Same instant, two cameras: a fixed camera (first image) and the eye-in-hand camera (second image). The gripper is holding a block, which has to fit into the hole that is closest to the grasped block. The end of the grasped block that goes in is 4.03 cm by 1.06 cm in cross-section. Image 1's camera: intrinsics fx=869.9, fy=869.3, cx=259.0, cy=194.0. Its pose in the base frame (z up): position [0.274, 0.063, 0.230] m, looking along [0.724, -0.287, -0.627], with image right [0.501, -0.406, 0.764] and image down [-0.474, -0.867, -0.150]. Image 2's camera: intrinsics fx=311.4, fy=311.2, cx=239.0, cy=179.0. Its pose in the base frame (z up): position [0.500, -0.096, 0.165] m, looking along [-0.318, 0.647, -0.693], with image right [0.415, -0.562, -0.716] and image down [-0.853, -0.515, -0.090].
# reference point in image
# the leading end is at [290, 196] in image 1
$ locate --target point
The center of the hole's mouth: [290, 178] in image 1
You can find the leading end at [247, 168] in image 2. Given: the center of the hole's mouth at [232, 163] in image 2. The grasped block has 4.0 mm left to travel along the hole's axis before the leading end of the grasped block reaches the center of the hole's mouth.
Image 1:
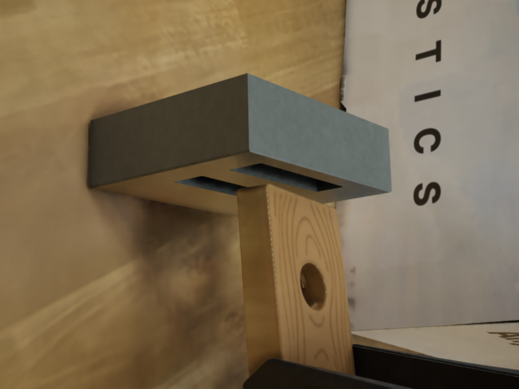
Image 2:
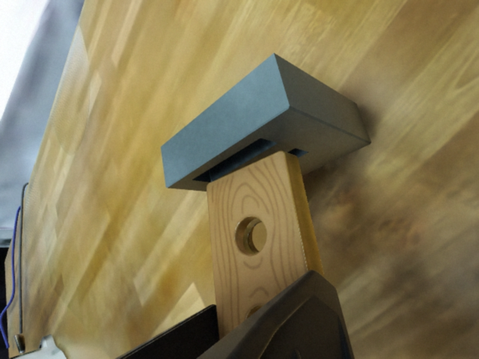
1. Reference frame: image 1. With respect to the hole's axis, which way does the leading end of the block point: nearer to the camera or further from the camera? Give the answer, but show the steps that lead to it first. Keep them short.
If it were straight, the block would be seen about 78° from end-on
It's seen about 75° from end-on
Its rear end leans 78 - 75 = 3° nearer to the camera, so its leading end points further from the camera
Answer: Further

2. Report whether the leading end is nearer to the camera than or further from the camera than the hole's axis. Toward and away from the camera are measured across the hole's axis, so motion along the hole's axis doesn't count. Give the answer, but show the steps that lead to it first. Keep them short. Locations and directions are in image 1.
Image 1: leading end at [290, 196], hole at [290, 178]
Image 2: leading end at [247, 168], hole at [232, 163]
Let g be the gap along the axis, d the offset away from image 1's camera, and s the offset to the right in image 1
s ≈ -0.1 mm
In image 1 it looks 5.2 mm out along the axis: 0.97 g + 0.22 d = 5.2
In image 2 it looks 5.8 mm across the axis (right is positive): 0.99 d - 0.1 s = 5.8
Solving: g = 4.0 mm, d = 5.8 mm
Answer: Further

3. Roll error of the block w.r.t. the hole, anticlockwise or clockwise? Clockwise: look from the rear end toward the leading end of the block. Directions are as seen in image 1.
Clockwise

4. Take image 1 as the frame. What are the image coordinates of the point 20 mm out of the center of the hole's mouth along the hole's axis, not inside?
[292, 247]

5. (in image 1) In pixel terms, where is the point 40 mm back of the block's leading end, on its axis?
[301, 331]

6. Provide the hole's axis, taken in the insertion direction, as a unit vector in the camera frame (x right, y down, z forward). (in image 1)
[-0.02, -0.98, 0.21]

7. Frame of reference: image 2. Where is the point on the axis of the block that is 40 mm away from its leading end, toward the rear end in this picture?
[263, 270]

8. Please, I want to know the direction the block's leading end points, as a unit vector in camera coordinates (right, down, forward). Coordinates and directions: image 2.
[-0.13, -0.92, 0.36]

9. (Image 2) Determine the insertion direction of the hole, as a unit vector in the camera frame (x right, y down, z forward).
[-0.20, -0.92, 0.33]

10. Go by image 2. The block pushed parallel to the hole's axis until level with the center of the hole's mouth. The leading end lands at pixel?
[245, 159]

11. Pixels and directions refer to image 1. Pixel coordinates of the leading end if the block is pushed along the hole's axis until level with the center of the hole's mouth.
[289, 183]
